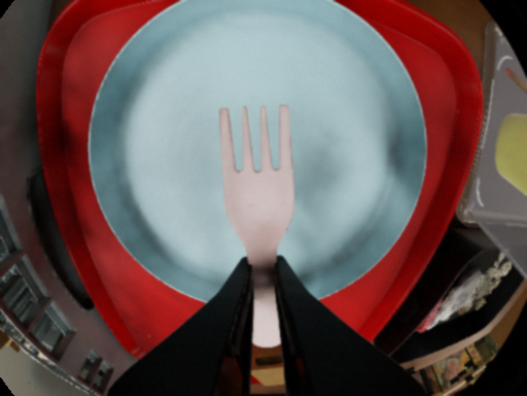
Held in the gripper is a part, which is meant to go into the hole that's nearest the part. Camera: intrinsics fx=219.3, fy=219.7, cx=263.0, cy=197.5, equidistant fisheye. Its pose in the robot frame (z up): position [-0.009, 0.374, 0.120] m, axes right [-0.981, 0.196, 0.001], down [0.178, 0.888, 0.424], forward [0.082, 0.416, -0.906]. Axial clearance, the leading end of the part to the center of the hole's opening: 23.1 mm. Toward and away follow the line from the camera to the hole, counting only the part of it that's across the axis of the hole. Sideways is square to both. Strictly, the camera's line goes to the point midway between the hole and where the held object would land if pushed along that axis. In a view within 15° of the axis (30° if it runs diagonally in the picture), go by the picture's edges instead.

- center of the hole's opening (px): (269, 360)
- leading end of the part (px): (267, 345)
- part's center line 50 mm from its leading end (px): (265, 314)
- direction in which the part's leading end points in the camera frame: [0.04, 0.87, 0.49]
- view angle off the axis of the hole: 27 deg
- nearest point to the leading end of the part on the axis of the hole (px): (261, 350)
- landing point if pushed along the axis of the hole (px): (275, 356)
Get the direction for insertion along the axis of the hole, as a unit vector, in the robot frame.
[-0.10, 1.00, 0.00]
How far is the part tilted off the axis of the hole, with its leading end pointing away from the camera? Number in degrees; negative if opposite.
11
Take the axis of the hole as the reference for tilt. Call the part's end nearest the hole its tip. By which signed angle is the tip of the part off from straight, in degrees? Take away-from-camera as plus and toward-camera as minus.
+11°
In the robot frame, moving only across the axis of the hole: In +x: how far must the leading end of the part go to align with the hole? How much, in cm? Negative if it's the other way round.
0.52
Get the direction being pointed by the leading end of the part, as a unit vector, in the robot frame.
[0.16, 0.98, -0.07]
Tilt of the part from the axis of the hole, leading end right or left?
left
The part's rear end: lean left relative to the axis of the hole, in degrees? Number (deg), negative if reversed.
-11
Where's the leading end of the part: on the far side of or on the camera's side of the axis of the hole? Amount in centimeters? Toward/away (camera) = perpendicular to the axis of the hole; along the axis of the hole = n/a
far side, 0.03 cm
